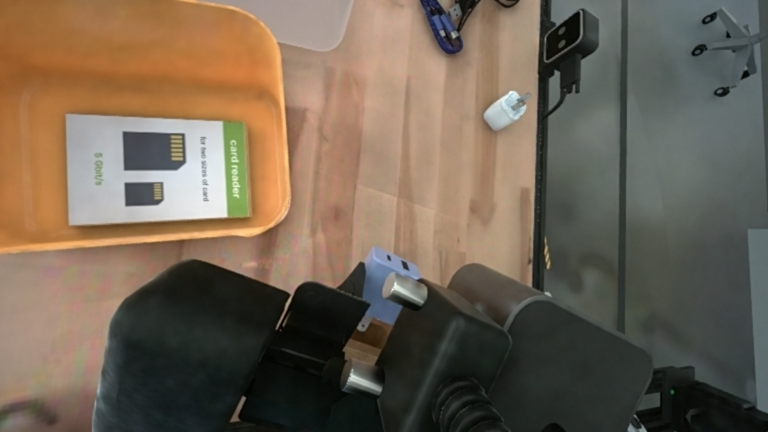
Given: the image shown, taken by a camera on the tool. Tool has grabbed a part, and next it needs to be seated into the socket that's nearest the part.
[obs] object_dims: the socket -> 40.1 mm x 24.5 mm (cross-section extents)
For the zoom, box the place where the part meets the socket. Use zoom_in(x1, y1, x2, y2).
zoom_in(310, 230, 440, 360)
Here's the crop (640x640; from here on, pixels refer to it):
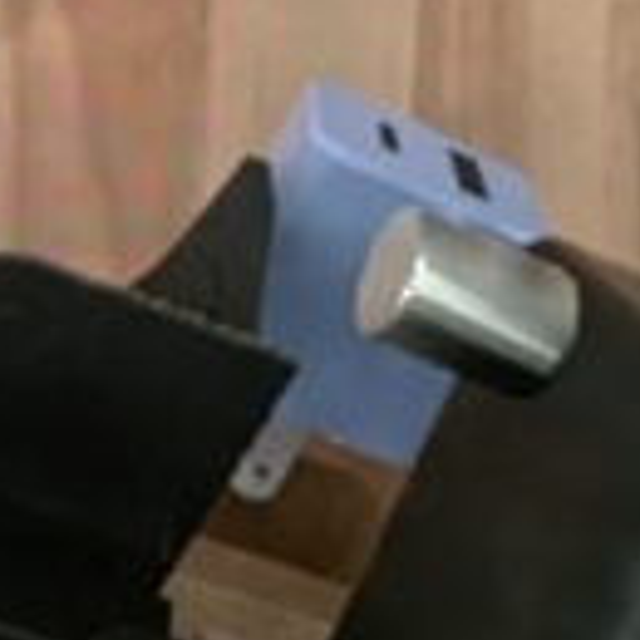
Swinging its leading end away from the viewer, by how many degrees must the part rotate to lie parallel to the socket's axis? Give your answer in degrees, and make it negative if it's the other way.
-0.7
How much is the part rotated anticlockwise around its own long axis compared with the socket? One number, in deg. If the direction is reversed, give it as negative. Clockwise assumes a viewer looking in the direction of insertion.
-2.2
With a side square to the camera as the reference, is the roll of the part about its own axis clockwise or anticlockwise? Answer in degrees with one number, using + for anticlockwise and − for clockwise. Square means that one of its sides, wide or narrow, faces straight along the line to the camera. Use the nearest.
20.5
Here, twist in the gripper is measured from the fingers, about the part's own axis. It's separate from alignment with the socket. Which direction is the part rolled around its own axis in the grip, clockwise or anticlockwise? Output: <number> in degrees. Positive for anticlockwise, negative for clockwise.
-1.3
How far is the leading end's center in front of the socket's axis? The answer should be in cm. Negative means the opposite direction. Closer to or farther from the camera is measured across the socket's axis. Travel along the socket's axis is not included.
0.28
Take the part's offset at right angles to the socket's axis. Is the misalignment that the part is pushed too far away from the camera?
No
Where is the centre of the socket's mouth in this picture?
x=269, y=497
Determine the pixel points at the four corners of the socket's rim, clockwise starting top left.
x=154, y=400, x=373, y=481, x=393, y=603, x=144, y=517
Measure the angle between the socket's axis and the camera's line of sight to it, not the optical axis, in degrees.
54.1°
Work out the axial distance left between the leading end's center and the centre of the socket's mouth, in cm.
0.50 cm
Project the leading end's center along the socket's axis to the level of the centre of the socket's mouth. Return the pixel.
x=233, y=486
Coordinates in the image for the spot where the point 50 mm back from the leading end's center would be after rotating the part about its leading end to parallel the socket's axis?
x=409, y=192
